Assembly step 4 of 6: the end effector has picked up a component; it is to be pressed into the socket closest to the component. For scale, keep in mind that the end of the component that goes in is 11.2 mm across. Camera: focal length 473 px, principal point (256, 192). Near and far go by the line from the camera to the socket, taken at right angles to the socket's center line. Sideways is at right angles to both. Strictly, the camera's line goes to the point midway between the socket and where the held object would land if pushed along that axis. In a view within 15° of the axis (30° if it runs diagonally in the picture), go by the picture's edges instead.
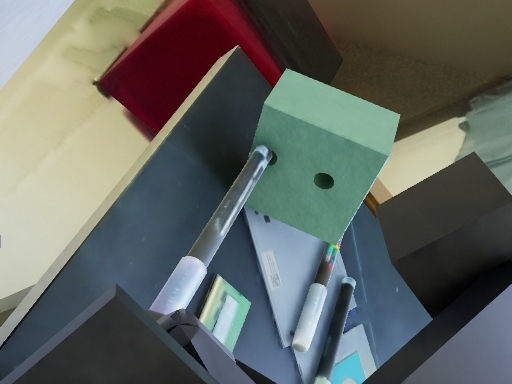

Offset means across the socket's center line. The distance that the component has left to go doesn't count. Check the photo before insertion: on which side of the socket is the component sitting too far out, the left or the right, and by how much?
The left, 3 mm
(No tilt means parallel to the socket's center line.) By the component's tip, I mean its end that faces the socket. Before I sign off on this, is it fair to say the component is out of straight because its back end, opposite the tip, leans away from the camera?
No
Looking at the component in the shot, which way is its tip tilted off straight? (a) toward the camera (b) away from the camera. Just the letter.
b
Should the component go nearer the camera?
No
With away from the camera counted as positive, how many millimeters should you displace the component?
5 mm
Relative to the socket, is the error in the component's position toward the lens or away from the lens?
Toward the lens
